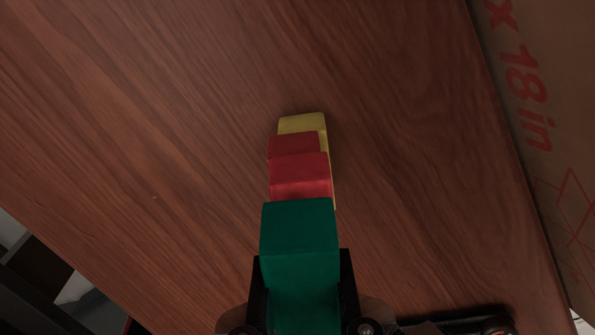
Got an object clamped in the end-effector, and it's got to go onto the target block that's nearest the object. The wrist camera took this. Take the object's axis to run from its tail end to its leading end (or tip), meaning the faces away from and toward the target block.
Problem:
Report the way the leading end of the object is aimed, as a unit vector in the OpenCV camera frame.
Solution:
[-0.03, -0.62, 0.79]
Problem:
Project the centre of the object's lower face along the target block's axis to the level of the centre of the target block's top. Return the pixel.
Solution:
(302, 231)
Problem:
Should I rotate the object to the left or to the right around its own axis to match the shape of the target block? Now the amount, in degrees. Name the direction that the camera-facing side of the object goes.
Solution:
left, 1°
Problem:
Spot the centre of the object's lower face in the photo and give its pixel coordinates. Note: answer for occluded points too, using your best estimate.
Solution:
(302, 246)
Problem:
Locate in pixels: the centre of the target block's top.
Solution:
(306, 235)
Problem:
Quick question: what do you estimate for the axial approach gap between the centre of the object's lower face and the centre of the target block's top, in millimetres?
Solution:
10.2 mm
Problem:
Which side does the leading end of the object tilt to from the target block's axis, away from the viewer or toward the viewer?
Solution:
toward
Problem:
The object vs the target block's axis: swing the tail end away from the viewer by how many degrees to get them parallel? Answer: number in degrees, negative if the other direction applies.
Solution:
-8
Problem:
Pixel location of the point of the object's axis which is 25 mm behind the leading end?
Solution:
(305, 294)
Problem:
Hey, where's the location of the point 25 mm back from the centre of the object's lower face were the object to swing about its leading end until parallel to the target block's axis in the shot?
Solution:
(303, 288)
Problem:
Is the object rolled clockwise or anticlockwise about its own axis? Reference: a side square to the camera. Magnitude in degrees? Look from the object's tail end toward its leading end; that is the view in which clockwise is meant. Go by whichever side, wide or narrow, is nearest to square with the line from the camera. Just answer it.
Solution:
anticlockwise, 3°
